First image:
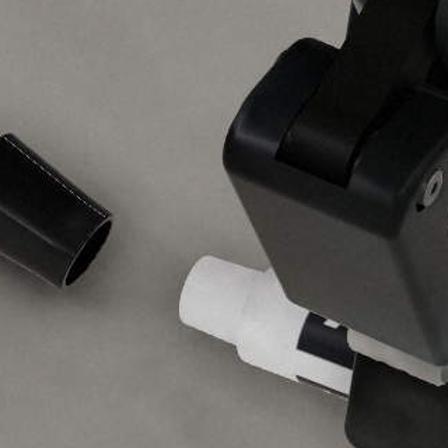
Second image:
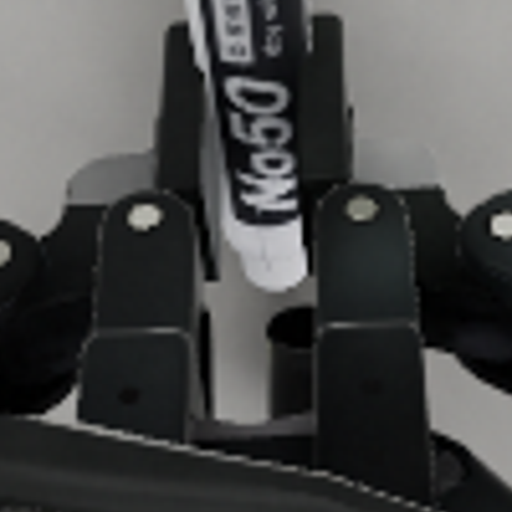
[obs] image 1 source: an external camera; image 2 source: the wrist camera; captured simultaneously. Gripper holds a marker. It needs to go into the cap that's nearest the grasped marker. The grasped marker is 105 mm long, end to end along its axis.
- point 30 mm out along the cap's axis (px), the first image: (234, 353)
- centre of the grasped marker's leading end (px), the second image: (276, 263)
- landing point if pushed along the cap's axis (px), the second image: (284, 339)
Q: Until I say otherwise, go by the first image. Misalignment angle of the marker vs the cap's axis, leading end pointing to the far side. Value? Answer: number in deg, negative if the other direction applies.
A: 15
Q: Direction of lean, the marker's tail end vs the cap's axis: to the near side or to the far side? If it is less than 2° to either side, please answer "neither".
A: near side
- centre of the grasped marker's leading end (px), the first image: (197, 289)
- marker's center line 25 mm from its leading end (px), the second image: (267, 181)
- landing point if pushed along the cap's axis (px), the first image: (106, 227)
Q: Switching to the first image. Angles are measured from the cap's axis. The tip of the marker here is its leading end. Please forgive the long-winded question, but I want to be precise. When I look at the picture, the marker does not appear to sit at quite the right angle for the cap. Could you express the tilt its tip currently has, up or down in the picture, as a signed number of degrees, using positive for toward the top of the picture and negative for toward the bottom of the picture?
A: -13°
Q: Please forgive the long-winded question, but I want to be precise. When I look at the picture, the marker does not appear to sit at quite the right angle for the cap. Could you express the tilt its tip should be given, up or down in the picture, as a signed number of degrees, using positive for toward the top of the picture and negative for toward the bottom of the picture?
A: +13°
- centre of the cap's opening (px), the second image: (305, 327)
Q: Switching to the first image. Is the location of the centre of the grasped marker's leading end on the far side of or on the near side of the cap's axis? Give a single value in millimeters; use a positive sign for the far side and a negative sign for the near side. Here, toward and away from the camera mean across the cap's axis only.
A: 1
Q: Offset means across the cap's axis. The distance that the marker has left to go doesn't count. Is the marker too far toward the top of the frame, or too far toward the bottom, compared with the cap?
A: Too far toward the top
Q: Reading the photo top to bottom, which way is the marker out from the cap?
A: Toward the top
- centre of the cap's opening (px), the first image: (88, 253)
